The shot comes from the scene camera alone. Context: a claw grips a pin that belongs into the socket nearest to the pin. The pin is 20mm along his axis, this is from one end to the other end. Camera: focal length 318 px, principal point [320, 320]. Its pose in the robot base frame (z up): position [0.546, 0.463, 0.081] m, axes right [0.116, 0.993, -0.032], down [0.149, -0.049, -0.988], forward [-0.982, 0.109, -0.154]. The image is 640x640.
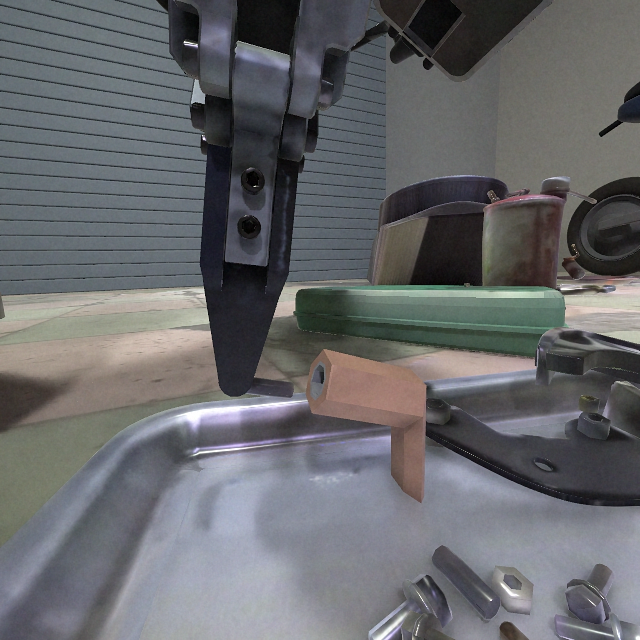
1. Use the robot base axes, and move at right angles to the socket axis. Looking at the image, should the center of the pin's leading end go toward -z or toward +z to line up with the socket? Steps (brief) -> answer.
Move toward the bottom of the picture ≈ -4.4 mm, along [0.33, -0.25, -0.91]
Move away from the viewer ≈ -1.7 mm, along [-0.93, -0.28, -0.25]
z: -4.4 × -0.91 + -1.7 × -0.25 = 4.4 mm
=> +z

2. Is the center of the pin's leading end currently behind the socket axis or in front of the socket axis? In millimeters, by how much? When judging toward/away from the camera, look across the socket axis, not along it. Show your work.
Leading end at [291, 390], socket at [317, 380]
Gap along the axis ≈ 7.1 mm
Pushed straight in, it lands at [312, 394]
Its miss has a component of 2.1 px away from the viewer
Scale that way ≈ 1.2 px/mm
Offset = 2.1 / 1.2 = 1.8 mm
=> behind, 1.8 mm

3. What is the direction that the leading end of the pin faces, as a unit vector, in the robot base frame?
[-0.25, 0.92, -0.29]

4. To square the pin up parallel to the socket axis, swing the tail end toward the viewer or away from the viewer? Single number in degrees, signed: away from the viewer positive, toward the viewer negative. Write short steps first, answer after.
If it were straight, the pin would be seen about 72° from end-on
It's seen about 70° from end-on
Its tail end leans 72 - 70 = 2° toward the viewer, so its leading end points away from the viewer
=> 2

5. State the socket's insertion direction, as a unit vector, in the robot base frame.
[-0.19, 0.93, -0.32]
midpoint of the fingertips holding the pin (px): [234, 398]
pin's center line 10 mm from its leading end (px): [259, 386]
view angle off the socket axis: 68°
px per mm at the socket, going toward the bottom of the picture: 3.3
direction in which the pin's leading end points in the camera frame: [0.90, 0.20, 0.39]
